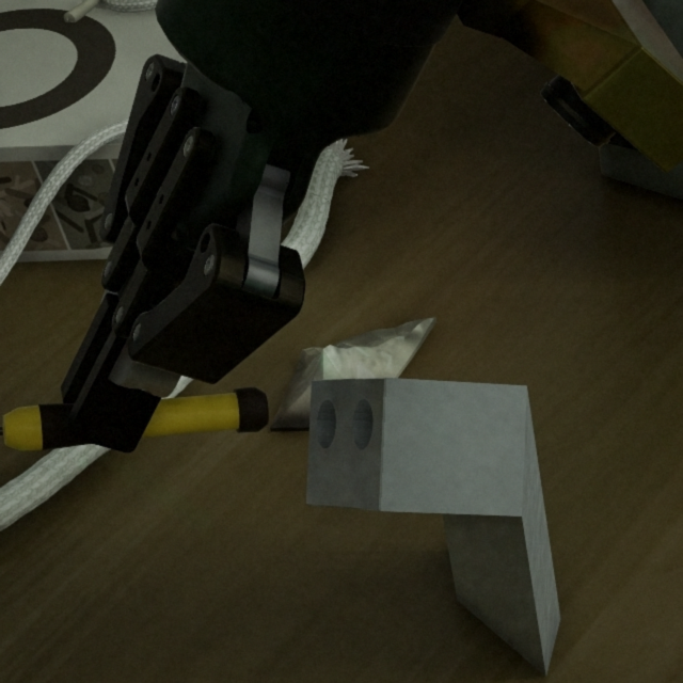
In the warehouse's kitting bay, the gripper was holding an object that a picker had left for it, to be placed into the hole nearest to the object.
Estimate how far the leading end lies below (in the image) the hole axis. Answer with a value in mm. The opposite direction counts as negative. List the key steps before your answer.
Leading end at (265, 408), hole at (326, 424)
Gap along the axis ≈ 22.8 mm
Pushed straight in, it lands at (334, 412)
Its miss has a component of 12.5 px up in the image
Scale that way ≈ 3.24 px/mm
Offset = 12.5 / 3.24 = 3.9 mm
Answer: -3.9
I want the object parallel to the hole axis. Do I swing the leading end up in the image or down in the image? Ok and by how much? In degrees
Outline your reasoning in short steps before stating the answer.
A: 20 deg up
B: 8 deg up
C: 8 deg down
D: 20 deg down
Leading end at (265, 408)
50 mm back along its center line: (102, 422)
If it were straight, that would be at (109, 400)
The difference has a component of 22.3 px down in the image
At about 3.34 px/mm, that's 22.3 / 3.34 = 6.7 mm
Its rear end leans asin(6.7 / 50) = 8° that way, so its leading end points up in the image
Answer: C
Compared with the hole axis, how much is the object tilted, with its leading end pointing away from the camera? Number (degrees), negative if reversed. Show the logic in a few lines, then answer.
If it were straight, the object would be seen about 68° from end-on
It's seen about 81° from end-on
Its rear end leans 81 - 68 = 13° farther from the camera, so its leading end points closer to the camera
Answer: -13
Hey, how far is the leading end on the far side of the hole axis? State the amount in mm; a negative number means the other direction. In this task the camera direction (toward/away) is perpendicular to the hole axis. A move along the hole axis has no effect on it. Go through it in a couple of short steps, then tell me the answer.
Leading end at (265, 408), hole at (326, 424)
Gap along the axis ≈ 22.8 mm
Pushed straight in, it lands at (334, 412)
Its miss has a component of 7.4 px closer to the camera
Scale that way ≈ 1.27 px/mm
Offset = 7.4 / 1.27 = 5.8 mm
Answer: -5.8
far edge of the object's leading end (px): (262, 407)
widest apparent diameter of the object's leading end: 39 px
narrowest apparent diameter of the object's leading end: 6 px
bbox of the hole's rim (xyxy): [316, 399, 336, 448]
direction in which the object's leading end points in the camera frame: [0.98, -0.08, 0.19]
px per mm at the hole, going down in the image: 3.2
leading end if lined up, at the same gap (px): (258, 420)
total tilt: 15 deg
